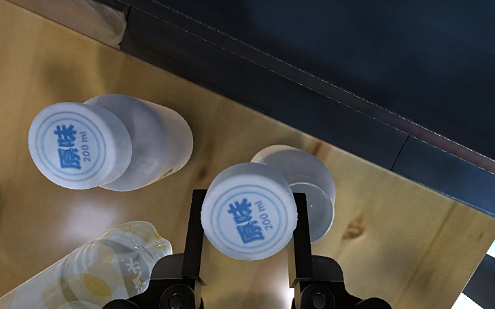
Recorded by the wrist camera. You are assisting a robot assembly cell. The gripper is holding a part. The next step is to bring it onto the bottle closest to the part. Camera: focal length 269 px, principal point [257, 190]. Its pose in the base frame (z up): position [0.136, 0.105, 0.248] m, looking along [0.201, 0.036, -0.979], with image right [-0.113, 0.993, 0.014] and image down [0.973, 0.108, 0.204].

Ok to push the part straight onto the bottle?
No. Swing the part's tail end 3 degrees right and 8 degrees towards the camera, pivoting on its leading end. Shift the part 21.4 mm right and 13.6 mm away from the camera. Then guide it straight on.
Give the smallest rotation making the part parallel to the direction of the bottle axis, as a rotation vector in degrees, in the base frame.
[1, -9, 0]
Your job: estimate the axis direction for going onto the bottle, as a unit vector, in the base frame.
[0.00, 0.00, -1.00]
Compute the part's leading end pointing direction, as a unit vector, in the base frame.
[-0.15, -0.01, -0.99]
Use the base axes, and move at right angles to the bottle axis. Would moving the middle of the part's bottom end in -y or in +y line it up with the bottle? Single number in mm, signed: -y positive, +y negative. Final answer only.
-25.1
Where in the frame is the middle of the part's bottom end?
[249, 204]
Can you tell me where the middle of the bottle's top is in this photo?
[300, 214]
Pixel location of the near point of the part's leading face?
[235, 164]
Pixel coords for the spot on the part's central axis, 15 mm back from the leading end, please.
[249, 218]
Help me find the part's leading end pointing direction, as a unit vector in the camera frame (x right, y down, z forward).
[-0.01, -0.35, 0.94]
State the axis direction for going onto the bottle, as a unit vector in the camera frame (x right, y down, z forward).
[-0.01, -0.20, 0.98]
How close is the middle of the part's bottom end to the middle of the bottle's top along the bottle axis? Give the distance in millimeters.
6.0 mm
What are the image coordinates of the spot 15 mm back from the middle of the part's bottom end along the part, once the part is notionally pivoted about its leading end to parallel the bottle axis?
[249, 213]
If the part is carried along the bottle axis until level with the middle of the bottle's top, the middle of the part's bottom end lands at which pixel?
[250, 201]
